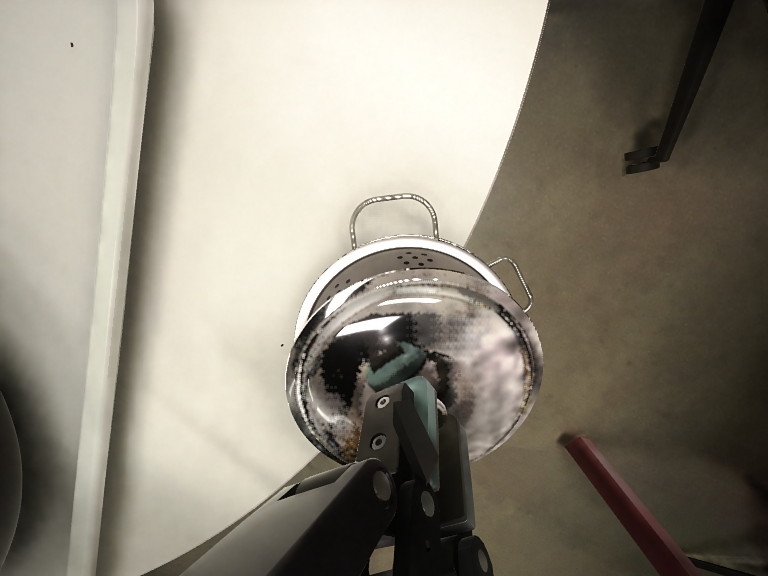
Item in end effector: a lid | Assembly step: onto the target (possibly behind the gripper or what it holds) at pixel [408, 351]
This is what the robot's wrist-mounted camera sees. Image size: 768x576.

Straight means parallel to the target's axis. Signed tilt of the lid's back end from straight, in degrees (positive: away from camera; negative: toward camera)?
+13°
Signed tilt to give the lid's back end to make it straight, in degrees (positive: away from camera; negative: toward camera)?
-13°
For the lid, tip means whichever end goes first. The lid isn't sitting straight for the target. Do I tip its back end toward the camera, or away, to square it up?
Toward
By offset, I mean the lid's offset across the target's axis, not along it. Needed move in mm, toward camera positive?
4.6 mm
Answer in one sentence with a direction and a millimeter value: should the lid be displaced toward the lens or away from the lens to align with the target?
It should be displaced 4.6 mm toward the lens.
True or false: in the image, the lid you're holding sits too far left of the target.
False
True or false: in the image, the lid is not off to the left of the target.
True
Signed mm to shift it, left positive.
1.5 mm
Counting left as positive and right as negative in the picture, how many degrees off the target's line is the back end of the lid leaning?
-3°
